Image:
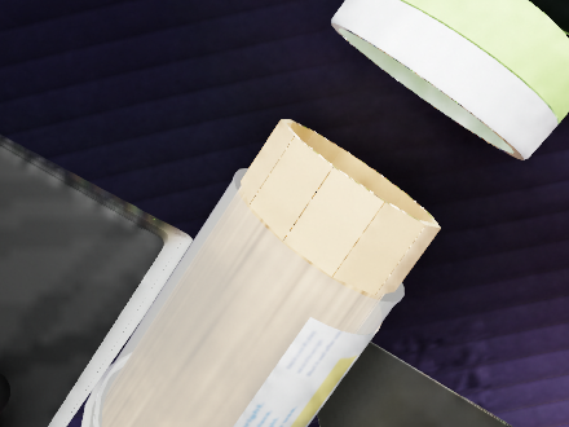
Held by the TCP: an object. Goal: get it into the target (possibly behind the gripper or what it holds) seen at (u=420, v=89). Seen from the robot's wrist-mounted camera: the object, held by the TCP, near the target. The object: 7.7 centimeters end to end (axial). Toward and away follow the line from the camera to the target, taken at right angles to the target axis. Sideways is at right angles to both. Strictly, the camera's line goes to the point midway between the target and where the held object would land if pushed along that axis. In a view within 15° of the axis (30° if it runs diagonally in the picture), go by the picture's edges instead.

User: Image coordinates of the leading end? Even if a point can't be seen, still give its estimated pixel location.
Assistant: [358, 168]
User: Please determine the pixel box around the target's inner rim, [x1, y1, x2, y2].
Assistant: [338, 29, 514, 153]
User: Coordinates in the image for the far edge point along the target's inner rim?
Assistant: [416, 93]
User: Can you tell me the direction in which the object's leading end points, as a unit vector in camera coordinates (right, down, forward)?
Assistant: [0.54, -0.83, -0.11]
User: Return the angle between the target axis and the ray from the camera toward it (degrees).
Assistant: 86°
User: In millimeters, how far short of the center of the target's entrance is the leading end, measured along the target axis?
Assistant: 20.9 mm
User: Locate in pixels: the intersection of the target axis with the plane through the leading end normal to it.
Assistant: [356, 169]
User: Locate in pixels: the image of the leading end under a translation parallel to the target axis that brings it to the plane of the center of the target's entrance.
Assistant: [420, 90]
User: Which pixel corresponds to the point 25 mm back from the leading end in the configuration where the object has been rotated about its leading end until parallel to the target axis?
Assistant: [289, 254]
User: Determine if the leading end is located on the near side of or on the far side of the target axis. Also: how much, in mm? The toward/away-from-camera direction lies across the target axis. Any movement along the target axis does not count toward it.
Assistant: Hard to tell from this view: probably between 4.0 mm to the near side and 11.0 mm to the far side. A closer look or another angle would help.
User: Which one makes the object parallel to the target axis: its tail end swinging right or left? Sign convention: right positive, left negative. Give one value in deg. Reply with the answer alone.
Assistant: -4
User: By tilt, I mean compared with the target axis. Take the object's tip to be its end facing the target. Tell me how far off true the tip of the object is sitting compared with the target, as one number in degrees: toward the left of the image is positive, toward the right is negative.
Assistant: 4°
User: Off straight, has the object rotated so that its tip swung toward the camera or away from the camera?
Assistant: Away from the camera
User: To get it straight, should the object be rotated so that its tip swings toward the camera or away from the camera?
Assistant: Toward the camera
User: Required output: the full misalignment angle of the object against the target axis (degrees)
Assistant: 5°
